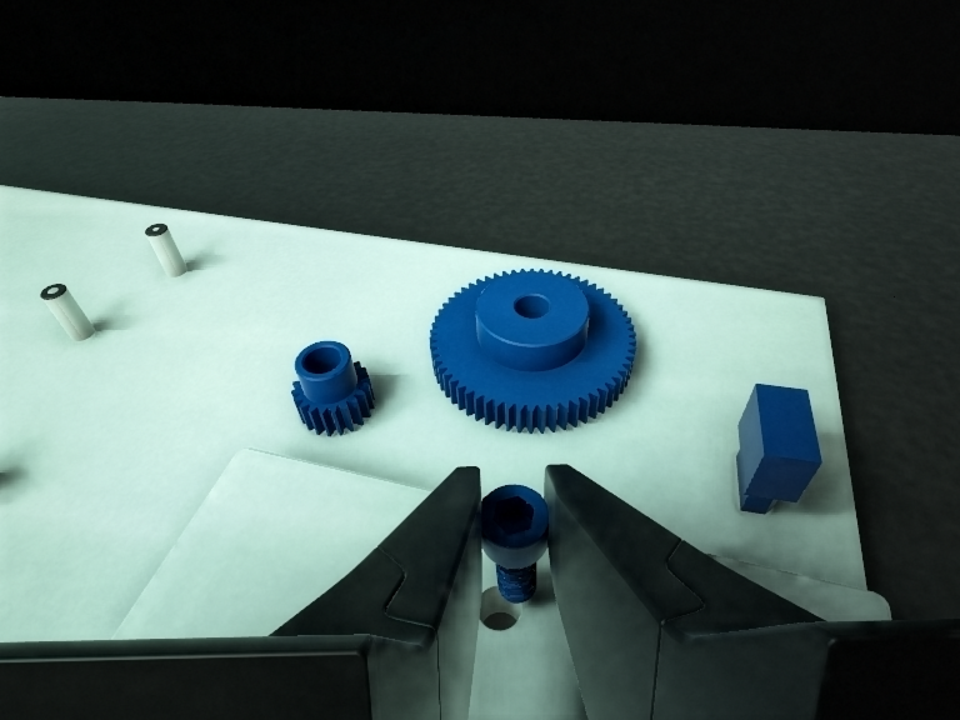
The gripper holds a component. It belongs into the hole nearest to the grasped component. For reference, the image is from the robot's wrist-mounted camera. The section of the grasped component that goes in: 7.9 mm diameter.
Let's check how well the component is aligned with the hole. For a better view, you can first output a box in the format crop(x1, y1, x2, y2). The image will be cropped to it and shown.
crop(430, 480, 630, 680)
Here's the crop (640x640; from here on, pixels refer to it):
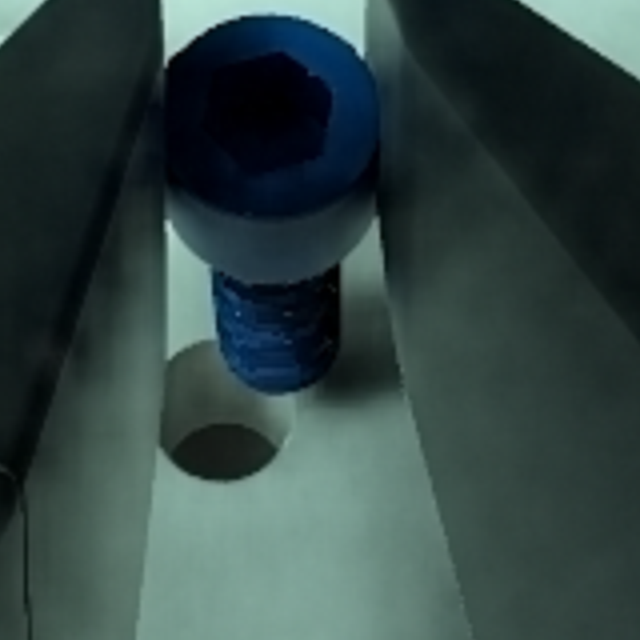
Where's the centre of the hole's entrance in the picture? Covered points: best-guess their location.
[221, 407]
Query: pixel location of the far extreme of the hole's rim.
[220, 337]
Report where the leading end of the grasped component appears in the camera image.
[279, 332]
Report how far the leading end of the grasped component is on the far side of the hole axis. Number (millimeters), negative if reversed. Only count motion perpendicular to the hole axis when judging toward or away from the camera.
3.1
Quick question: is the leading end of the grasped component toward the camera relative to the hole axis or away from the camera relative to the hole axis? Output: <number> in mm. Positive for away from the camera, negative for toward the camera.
3.1
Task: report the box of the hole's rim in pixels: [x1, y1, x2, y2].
[151, 338, 292, 479]
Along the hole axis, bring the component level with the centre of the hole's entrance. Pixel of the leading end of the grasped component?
[278, 359]
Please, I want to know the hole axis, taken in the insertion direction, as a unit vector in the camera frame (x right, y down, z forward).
[0.04, 0.69, 0.72]
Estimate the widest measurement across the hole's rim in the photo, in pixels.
142 px
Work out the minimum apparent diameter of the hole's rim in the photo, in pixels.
138 px
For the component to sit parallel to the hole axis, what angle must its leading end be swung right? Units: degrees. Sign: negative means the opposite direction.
-1
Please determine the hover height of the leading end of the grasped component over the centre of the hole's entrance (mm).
4.1 mm
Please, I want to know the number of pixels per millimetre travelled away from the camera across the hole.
15.7
